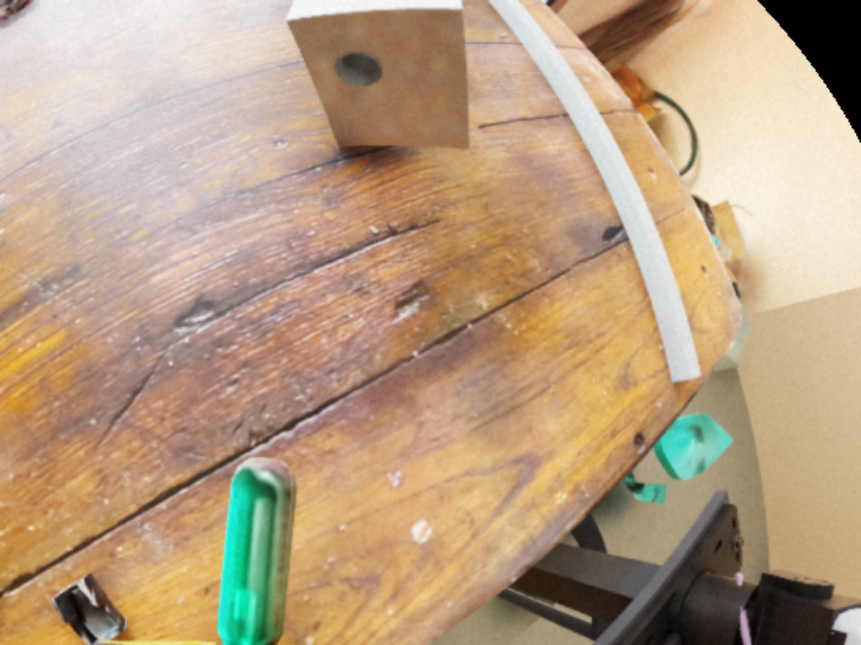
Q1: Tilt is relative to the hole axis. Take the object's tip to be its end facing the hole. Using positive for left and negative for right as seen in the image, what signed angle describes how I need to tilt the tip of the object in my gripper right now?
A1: -5°

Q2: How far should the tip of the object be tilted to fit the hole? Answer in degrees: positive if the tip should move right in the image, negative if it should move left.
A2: +5°

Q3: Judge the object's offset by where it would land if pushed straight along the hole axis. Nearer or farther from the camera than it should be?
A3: nearer

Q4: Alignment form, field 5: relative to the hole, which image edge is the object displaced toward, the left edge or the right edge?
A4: Left edge

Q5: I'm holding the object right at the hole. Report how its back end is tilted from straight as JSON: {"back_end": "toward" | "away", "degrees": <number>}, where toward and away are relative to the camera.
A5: {"back_end": "toward", "degrees": 7}

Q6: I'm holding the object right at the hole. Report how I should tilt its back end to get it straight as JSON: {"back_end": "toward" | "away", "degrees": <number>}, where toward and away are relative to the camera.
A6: {"back_end": "away", "degrees": 7}

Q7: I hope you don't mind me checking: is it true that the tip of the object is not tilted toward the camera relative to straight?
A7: Yes
